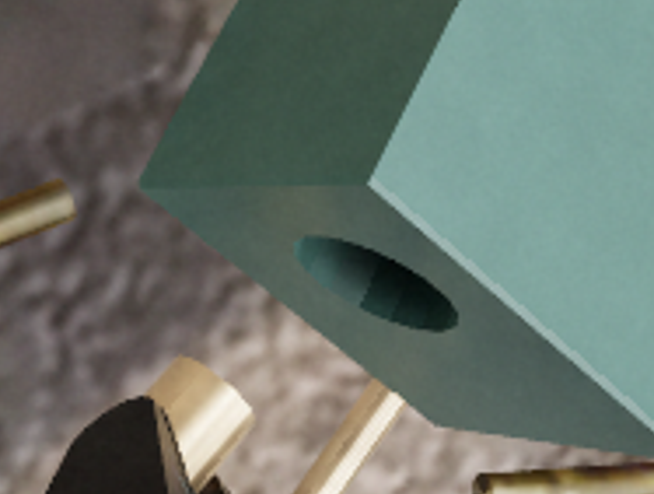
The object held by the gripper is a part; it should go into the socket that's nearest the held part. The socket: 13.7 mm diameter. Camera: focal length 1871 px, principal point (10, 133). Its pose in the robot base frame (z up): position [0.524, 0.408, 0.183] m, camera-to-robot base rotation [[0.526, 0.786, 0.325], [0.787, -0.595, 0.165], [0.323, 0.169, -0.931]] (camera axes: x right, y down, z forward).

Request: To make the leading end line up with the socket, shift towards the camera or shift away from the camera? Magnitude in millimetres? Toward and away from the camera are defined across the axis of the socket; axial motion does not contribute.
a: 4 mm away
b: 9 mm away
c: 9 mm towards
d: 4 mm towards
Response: c

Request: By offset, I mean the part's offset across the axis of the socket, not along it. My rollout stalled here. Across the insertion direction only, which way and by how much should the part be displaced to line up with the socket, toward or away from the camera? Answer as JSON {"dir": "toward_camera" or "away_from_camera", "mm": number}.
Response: {"dir": "toward_camera", "mm": 9}

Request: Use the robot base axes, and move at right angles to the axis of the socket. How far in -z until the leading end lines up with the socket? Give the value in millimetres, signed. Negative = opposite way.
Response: -11

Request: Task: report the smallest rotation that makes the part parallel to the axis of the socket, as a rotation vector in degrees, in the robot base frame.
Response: [-5, 2, 11]

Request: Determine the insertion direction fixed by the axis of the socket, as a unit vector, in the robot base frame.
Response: [-0.29, 0.92, -0.27]

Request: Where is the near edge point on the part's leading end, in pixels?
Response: (220, 377)

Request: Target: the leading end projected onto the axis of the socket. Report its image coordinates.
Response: (313, 408)

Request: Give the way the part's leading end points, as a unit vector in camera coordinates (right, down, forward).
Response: [0.65, -0.69, 0.30]

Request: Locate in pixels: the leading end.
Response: (214, 391)

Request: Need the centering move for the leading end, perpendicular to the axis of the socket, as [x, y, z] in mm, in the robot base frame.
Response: [0.1, 3.4, 11.5]

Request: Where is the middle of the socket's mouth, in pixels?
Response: (374, 284)

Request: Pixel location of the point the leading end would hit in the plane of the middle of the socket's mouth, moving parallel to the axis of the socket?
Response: (274, 275)

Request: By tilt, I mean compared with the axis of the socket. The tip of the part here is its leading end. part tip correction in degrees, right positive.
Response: -12
